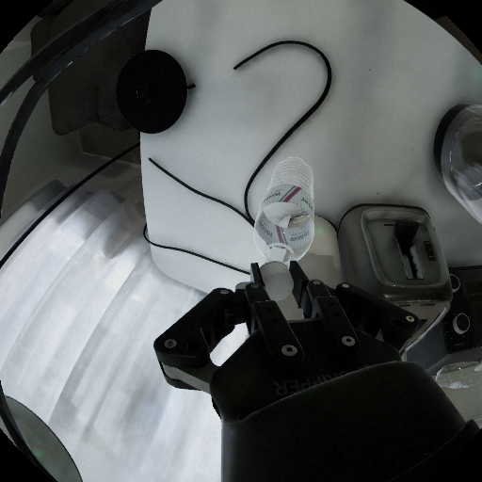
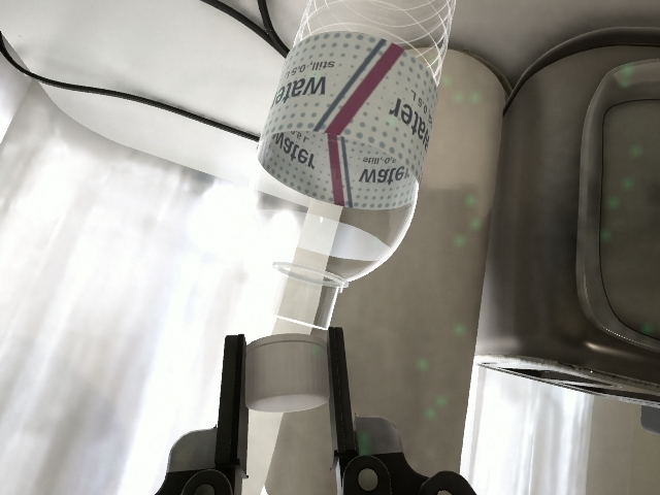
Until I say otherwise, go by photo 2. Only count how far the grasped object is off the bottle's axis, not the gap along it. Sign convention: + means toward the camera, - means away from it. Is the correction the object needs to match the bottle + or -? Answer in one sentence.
The correction is -.
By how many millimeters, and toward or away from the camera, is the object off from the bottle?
2.7 mm toward the camera.
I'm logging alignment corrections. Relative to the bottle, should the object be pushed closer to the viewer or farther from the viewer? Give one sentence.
It should be pushed farther from the viewer.
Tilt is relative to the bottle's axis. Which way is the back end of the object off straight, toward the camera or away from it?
Toward the camera, by 22°.
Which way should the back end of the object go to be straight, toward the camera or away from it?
Away from the camera, by 22°.
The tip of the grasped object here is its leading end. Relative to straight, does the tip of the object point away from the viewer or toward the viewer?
away
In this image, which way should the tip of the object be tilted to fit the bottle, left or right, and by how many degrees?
Right, 17 degrees
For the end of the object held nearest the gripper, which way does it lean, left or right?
right
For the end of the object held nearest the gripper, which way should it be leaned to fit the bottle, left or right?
left
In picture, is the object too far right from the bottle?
No
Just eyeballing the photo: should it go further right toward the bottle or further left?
It should go further right.
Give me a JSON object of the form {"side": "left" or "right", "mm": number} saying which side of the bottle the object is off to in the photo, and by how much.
{"side": "left", "mm": 1.3}
